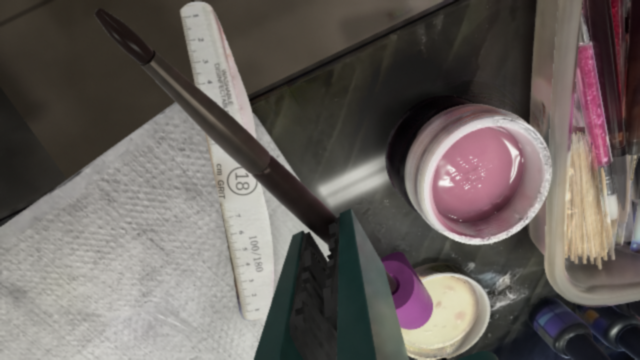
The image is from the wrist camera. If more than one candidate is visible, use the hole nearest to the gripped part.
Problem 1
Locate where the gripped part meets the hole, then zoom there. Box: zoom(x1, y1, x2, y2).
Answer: zoom(350, 240, 450, 340)
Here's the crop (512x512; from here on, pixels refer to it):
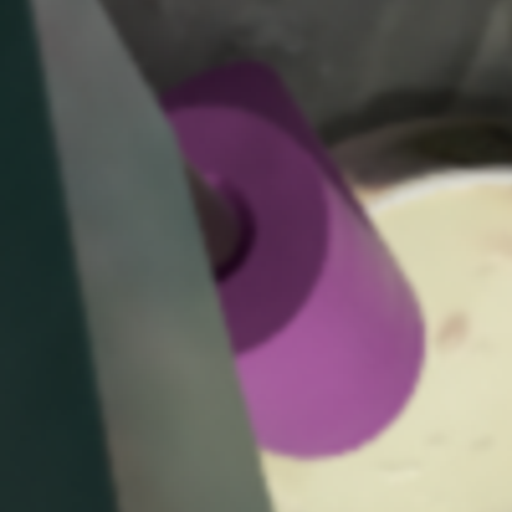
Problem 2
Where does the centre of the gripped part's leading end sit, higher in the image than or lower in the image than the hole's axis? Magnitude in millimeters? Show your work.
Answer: Leading end at [209, 238], hole at [199, 230]
Gap along the axis ≈ 1.5 mm
Pushed straight in, it lands at [214, 244]
Its miss has a component of 15.4 px down in the image
Scale that way ≈ 11.3 px/mm
Offset = 15.4 / 11.3 = 1.4 mm
Answer: lower, 1.4 mm
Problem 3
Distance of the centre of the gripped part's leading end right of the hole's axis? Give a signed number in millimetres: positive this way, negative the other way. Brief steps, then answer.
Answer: Leading end at [209, 238], hole at [199, 230]
Gap along the axis ≈ 1.5 mm
Pushed straight in, it lands at [214, 244]
Its miss has a component of 14.0 px right
Scale that way ≈ 11.22 px/mm
Offset = 14.0 / 11.22 = 1.2 mm
Answer: +1.2
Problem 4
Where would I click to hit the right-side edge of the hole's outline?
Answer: [255, 222]
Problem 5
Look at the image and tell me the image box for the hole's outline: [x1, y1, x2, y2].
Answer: [144, 174, 255, 288]
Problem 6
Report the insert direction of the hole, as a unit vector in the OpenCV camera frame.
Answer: [0.42, 0.49, 0.77]
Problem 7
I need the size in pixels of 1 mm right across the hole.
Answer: 11.2
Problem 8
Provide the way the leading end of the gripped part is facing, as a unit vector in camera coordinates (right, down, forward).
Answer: [0.43, 0.48, 0.77]
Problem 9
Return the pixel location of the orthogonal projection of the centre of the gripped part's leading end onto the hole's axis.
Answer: [194, 225]
